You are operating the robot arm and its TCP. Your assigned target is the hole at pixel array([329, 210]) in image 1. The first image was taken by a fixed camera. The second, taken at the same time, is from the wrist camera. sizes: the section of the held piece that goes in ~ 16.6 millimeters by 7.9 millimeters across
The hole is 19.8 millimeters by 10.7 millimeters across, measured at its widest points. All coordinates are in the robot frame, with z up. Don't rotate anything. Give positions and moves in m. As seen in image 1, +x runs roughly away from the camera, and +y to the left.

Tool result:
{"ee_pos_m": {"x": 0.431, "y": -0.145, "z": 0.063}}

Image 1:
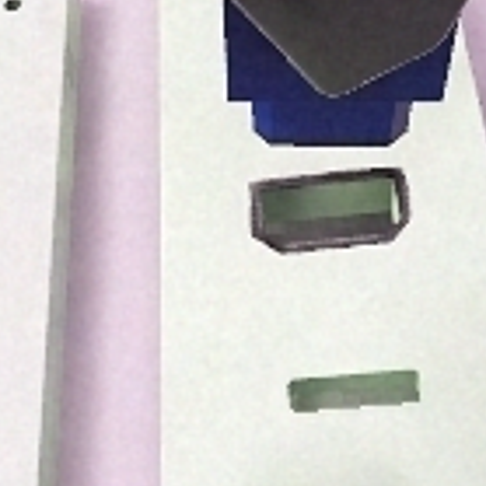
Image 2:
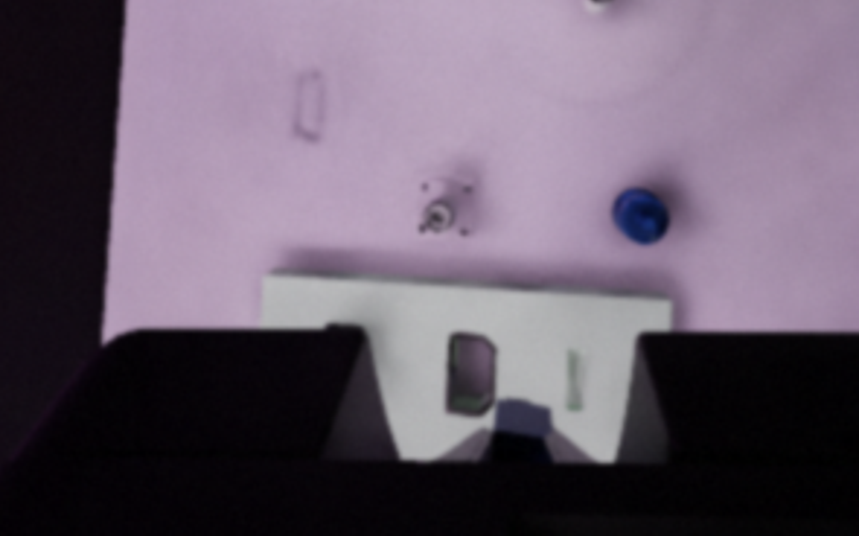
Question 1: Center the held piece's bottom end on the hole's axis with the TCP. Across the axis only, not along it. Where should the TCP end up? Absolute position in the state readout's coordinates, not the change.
{"x": 0.445, "y": -0.145, "z": 0.063}
